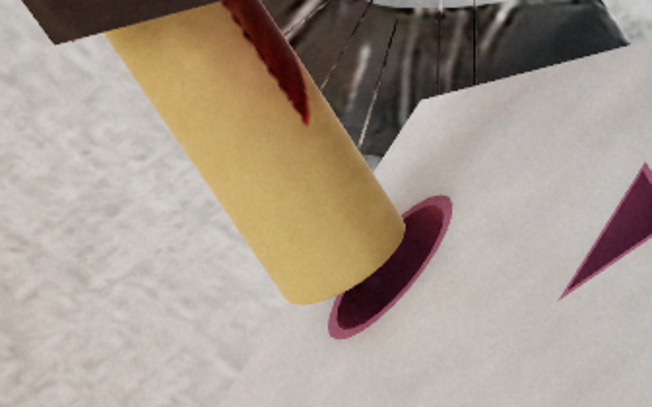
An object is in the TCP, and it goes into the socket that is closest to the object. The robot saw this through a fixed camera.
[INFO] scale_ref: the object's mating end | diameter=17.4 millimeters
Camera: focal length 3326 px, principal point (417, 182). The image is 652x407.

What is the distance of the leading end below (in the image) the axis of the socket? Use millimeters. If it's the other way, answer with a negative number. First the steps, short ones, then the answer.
Leading end at (345, 261), socket at (389, 266)
Gap along the axis ≈ 5.2 mm
Pushed straight in, it lands at (377, 286)
Its miss has a component of 23.9 px down in the image
Scale that way ≈ 8.26 px/mm
Offset = 23.9 / 8.26 = 2.9 mm
Answer: 2.9
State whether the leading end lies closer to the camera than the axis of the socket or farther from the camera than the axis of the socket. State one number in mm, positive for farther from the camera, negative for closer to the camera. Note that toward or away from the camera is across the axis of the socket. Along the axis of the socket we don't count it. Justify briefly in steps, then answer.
Leading end at (345, 261), socket at (389, 266)
Gap along the axis ≈ 5.2 mm
Pushed straight in, it lands at (377, 286)
Its miss has a component of 3.1 px closer to the camera
Scale that way ≈ 2.56 px/mm
Offset = 3.1 / 2.56 = 1.2 mm
Answer: -1.2
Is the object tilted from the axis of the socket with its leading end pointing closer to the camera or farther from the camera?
farther
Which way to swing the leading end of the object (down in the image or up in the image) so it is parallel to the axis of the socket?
up
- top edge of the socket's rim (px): (440, 204)
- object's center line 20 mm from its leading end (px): (257, 130)
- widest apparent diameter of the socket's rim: 157 px
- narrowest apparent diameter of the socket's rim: 49 px
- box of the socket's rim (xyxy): [336, 204, 443, 329]
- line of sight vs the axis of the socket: 72 degrees
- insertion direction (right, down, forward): [0.73, 0.61, 0.30]
